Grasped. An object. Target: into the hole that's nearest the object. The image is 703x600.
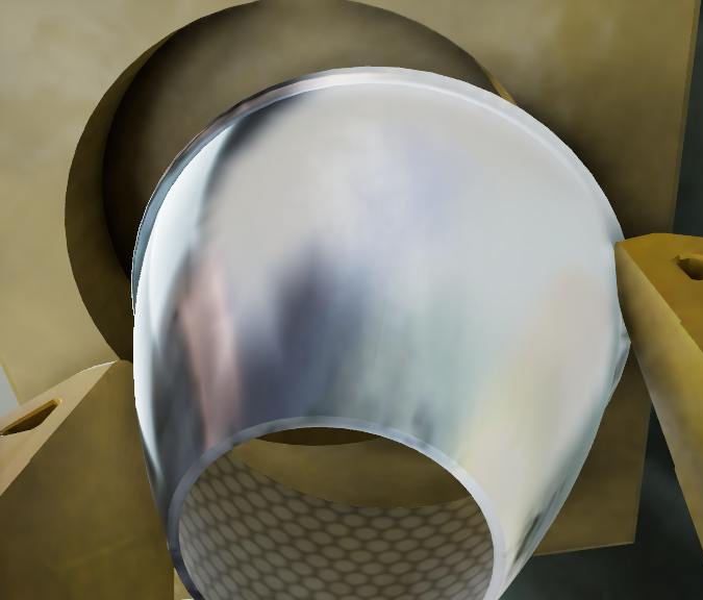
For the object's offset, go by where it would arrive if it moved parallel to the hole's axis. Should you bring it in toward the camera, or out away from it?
In toward the camera
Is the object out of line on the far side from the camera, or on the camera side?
On the far side from the camera, 7 mm.
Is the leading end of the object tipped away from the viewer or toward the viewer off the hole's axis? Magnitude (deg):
3° away
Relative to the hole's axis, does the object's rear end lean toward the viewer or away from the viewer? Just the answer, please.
Toward
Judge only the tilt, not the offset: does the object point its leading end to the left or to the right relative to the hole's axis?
Right
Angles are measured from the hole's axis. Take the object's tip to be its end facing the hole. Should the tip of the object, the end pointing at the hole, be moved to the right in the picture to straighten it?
No
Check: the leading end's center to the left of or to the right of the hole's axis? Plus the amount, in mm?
9 mm right
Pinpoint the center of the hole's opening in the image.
[319, 259]
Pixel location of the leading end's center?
[379, 326]
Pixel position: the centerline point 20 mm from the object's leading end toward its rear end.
[364, 400]
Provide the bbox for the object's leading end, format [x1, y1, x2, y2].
[134, 66, 631, 515]
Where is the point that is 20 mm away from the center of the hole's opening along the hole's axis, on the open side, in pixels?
[316, 323]
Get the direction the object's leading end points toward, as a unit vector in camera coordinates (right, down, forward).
[0.06, -0.43, 0.90]
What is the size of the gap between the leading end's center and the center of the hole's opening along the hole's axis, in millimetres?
9
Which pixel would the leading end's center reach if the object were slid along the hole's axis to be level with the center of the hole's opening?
[375, 298]
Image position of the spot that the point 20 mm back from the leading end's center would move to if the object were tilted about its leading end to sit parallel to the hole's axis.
[388, 407]
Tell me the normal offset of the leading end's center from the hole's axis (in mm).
12
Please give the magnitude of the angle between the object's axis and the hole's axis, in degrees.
9
